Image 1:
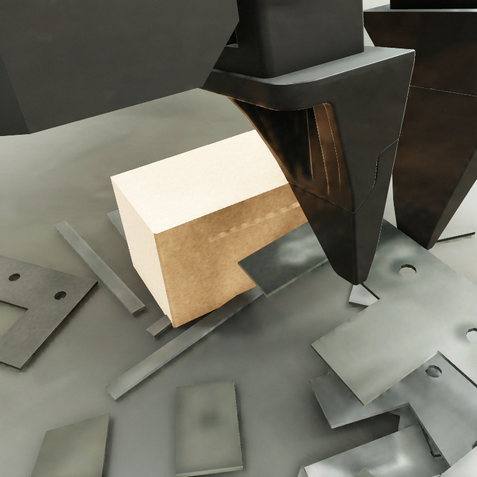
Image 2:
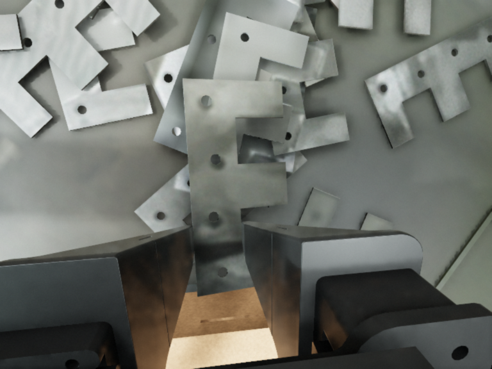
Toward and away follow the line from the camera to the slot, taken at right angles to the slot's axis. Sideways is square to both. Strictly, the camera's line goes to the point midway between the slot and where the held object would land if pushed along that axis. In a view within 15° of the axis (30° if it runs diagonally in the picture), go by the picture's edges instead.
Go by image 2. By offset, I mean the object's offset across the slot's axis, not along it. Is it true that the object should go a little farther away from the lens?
Yes
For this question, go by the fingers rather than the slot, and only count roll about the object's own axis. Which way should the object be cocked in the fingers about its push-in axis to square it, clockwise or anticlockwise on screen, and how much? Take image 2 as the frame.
clockwise, 9.5°
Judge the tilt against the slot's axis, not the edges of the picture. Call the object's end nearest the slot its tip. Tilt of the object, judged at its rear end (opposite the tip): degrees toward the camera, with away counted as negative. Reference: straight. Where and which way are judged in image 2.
-2.1°
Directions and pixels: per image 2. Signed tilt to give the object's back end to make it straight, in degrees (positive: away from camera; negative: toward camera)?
-2.1°
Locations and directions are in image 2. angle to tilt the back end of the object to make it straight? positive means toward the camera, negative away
+2.1°
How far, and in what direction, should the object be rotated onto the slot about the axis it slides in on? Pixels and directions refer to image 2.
9.2 degrees clockwise
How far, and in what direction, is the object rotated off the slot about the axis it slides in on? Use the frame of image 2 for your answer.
9.2 degrees counterclockwise
